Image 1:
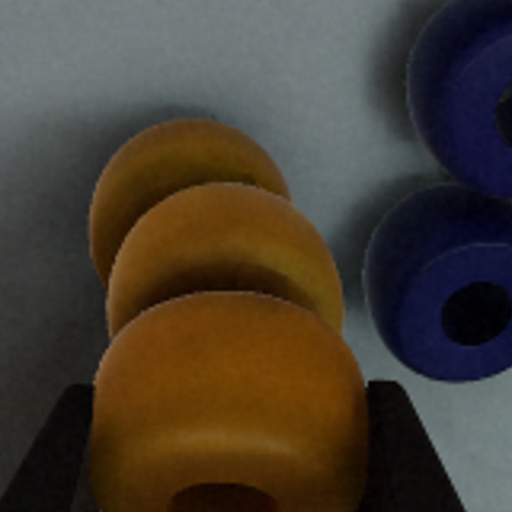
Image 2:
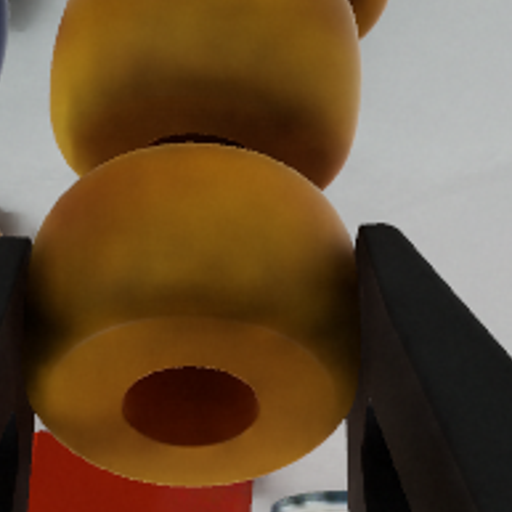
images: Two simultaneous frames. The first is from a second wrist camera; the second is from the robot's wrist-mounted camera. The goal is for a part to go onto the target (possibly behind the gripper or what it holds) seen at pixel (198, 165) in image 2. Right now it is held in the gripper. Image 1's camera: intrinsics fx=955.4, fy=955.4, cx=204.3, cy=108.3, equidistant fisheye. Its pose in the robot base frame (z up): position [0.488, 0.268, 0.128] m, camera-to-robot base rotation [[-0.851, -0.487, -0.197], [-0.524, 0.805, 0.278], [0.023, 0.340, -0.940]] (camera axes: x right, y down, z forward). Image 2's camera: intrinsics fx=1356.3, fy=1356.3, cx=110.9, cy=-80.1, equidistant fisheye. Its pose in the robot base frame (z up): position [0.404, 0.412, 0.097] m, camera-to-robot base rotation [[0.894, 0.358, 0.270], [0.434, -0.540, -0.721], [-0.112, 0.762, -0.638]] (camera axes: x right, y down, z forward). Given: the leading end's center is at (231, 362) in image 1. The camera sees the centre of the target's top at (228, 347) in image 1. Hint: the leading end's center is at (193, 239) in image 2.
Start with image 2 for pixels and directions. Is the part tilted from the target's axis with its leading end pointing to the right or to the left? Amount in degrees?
Left, 3°
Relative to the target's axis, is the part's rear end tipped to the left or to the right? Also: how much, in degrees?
Right, 3°
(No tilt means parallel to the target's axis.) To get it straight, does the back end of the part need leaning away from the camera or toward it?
Away from the camera
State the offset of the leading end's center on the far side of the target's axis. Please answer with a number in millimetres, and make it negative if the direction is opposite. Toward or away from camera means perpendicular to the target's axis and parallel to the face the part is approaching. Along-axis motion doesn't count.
2.2
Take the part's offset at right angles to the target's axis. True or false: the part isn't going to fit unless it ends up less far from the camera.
True
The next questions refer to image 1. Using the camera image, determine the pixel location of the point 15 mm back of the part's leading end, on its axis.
(225, 481)
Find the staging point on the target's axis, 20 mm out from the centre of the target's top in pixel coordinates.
(237, 461)
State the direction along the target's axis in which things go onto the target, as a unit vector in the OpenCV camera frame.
[-0.02, -0.34, 0.94]
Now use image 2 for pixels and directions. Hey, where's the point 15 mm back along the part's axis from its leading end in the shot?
(191, 374)
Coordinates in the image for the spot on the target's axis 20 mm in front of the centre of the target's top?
(178, 375)
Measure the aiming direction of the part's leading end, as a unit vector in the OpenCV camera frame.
[0.06, -0.55, 0.84]
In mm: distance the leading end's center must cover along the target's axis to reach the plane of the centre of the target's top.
6.3 mm
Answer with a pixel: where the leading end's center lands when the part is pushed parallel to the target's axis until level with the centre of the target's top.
(199, 178)
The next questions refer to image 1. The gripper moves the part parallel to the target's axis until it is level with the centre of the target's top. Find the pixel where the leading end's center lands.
(229, 331)
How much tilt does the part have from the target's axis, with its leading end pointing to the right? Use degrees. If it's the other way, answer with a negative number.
6
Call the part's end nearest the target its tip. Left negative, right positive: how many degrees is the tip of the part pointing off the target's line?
6°
